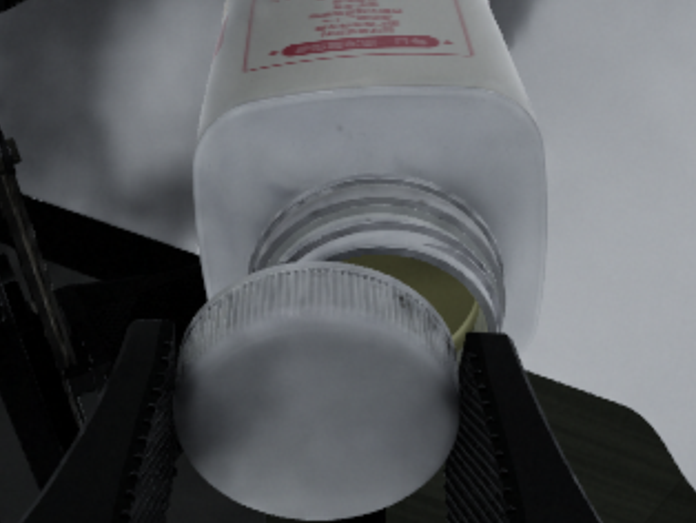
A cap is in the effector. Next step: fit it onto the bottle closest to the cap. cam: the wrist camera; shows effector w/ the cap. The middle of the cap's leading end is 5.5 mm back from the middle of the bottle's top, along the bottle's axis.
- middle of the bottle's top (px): (379,350)
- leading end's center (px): (317,373)
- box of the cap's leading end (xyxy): [178, 259, 456, 471]
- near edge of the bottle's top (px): (379,245)
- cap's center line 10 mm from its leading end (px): (317,422)
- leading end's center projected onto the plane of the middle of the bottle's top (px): (318,350)
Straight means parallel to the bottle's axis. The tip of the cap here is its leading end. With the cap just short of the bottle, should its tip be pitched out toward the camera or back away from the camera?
Back away from the camera
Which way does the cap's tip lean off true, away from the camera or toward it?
Toward
